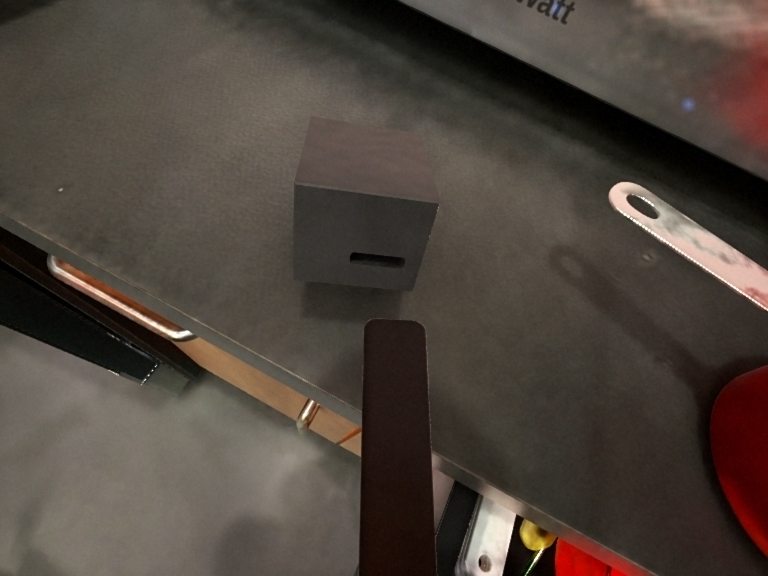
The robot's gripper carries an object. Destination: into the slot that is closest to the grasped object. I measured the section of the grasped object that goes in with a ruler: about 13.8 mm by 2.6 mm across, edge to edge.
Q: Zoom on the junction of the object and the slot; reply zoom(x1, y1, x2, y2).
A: zoom(240, 166, 650, 576)
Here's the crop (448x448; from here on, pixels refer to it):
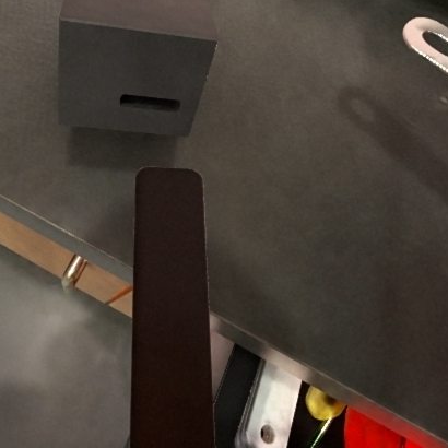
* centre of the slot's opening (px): (150, 103)
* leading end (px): (169, 169)
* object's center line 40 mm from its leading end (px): (172, 385)
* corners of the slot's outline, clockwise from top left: (121, 93), (181, 100), (178, 112), (119, 106)
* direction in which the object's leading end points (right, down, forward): [0.01, -0.67, 0.74]
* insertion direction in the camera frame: [-0.05, -0.68, 0.73]
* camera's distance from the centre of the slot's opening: 10.5 cm
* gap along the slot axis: 23.3 mm
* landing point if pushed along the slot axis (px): (162, 99)
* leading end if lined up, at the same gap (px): (154, 173)
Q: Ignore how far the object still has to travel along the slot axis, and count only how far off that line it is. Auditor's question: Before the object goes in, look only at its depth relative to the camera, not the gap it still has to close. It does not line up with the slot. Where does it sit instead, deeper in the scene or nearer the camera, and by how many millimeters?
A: Nearer the camera, 0.8 mm
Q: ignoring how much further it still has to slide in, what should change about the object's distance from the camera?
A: make it farther
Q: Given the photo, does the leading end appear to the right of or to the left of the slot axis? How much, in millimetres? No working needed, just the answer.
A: right, 3.1 mm
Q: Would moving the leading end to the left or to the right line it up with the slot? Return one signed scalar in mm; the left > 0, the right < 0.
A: 3.1
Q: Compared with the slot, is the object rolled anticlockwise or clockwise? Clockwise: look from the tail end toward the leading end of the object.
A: anticlockwise
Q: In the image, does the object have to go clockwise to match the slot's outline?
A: Yes.
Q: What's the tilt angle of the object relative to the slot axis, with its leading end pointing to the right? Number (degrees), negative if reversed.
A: 3
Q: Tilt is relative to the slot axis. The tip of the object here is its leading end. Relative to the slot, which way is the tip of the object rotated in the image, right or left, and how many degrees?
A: Right, 3 degrees
